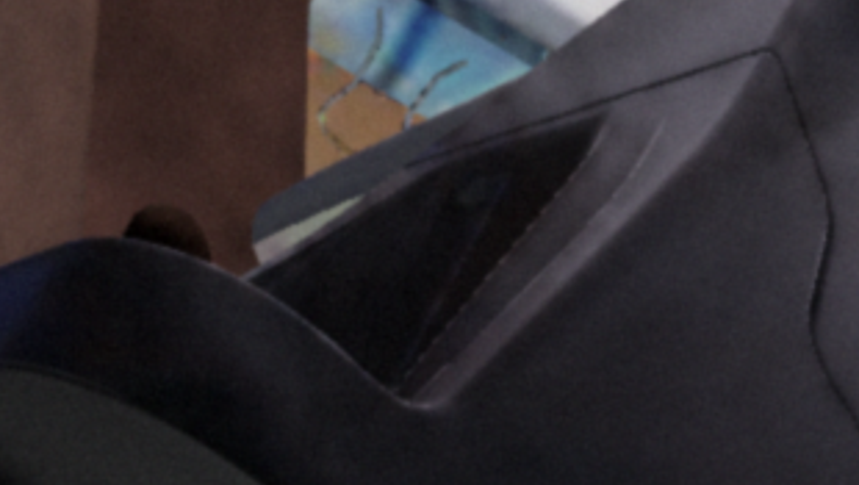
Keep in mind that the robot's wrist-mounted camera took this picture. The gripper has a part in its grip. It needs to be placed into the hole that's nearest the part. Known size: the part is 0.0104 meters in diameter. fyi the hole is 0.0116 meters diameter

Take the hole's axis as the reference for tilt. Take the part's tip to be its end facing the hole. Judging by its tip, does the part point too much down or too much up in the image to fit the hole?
down
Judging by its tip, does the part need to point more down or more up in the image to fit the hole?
up
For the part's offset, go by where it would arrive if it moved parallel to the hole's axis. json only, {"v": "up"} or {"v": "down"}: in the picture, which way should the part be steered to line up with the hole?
{"v": "up"}
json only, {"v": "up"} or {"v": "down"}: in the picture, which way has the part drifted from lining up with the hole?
{"v": "down"}
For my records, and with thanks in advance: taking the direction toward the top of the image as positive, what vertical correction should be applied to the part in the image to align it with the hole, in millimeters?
+2 mm
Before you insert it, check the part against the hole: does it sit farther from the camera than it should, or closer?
Farther
